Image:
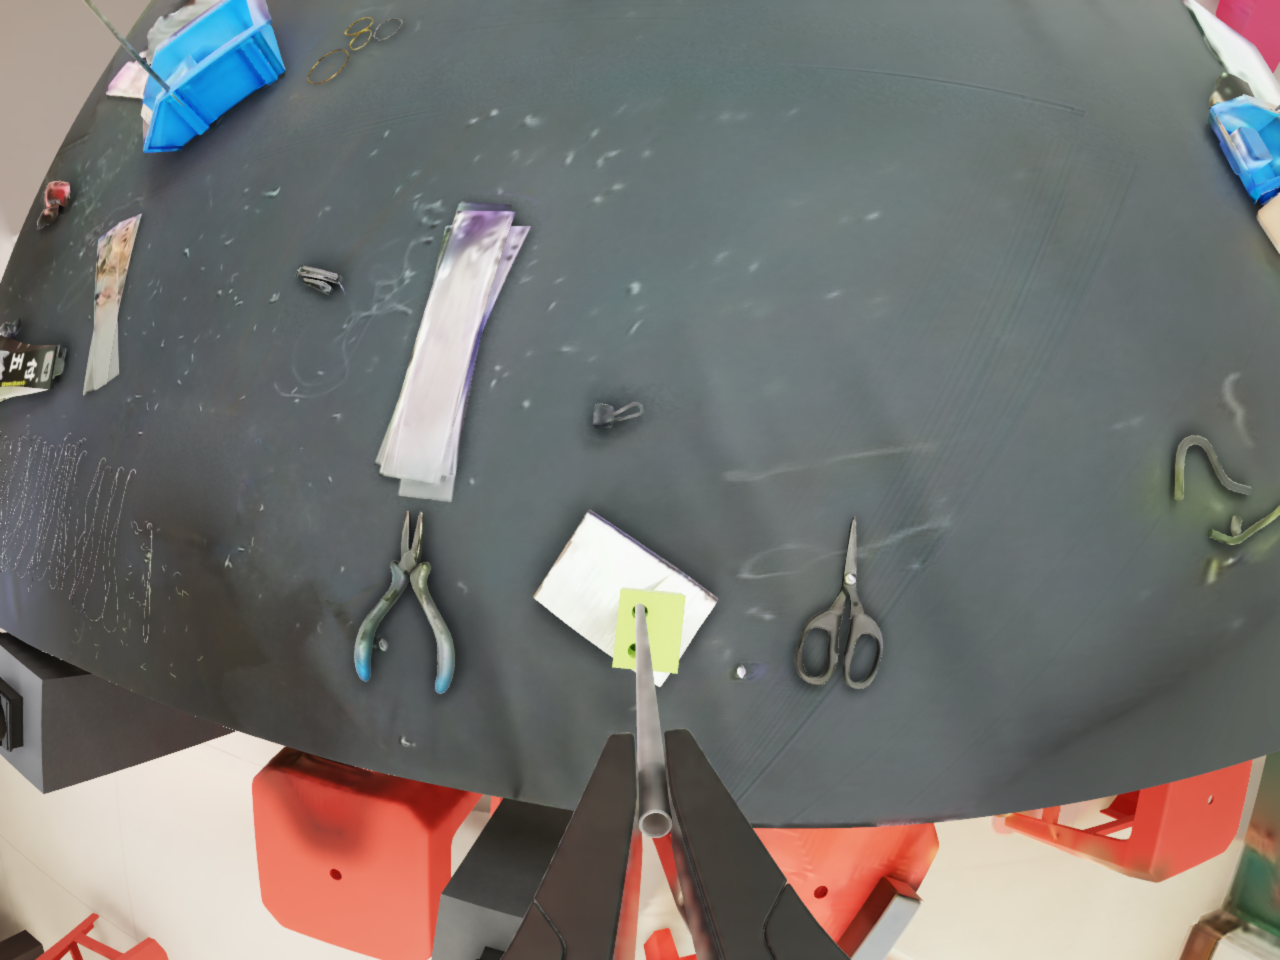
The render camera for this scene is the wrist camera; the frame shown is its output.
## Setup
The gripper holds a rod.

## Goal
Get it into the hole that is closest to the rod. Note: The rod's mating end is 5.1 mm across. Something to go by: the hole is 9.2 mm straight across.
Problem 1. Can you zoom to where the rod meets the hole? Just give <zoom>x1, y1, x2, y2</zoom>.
<zoom>590, 550, 690, 650</zoom>
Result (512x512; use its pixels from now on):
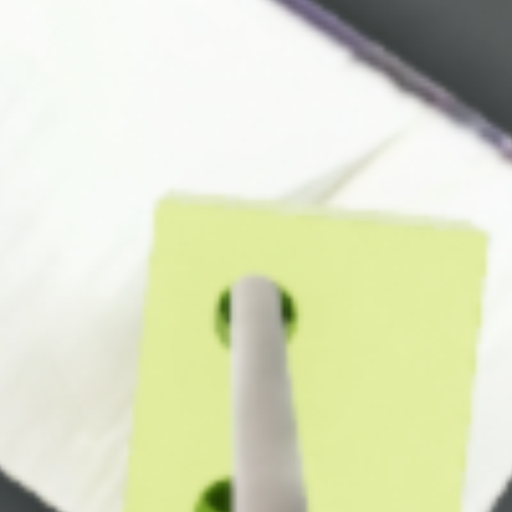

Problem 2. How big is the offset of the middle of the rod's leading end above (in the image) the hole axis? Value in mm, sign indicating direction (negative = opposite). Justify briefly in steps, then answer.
Leading end at (255, 297), hole at (255, 318)
Gap along the axis ≈ 26.2 mm
Pushed straight in, it lands at (257, 283)
Its miss has a component of 35.7 px toward the top of the picture
Scale that way ≈ 9.05 px/mm
Offset = 35.7 / 9.05 = 3.9 mm
So: 3.9

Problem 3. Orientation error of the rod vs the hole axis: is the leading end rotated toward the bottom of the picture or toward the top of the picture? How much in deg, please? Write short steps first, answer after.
Leading end at (255, 297)
50 mm back along its center line: (260, 379)
If it were straight, that would be at (250, 333)
The difference has a component of 45.7 px toward the bottom of the picture
At about 11.61 px/mm, that's 45.7 / 11.61 = 3.9 mm
Its tail end leans asin(3.9 / 50) = 4° that way, so its leading end points toward the top of the picture
So: 4 degrees up

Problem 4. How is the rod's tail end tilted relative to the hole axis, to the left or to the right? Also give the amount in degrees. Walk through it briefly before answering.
Leading end at (255, 297)
50 mm back along its center line: (260, 379)
If it were straight, that would be at (250, 333)
The difference has a component of 10.7 px to the right
At about 11.75 px/mm, that's 10.7 / 11.75 = 0.9 mm
Its tail end leans asin(0.9 / 50) = 1° that way, so its leading end points to the left
So: 1 degree right
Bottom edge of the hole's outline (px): (255, 360)
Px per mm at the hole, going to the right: 9.1
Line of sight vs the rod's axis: 8 degrees
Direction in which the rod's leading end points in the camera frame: [-0.01, 0.07, 1.00]
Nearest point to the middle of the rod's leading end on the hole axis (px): (252, 336)
